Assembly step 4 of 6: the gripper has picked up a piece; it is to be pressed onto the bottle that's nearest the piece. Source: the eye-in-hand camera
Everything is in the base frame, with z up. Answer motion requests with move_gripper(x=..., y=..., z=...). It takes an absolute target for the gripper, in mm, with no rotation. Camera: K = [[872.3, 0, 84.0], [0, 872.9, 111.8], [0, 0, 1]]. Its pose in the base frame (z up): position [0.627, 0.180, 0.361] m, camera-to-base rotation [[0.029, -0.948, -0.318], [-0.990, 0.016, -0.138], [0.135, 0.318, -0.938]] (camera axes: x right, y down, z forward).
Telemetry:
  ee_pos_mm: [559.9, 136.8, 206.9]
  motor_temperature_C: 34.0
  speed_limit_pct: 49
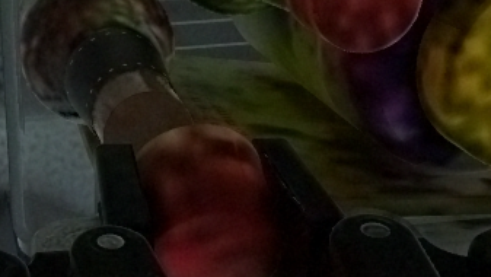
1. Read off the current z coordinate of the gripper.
206.9
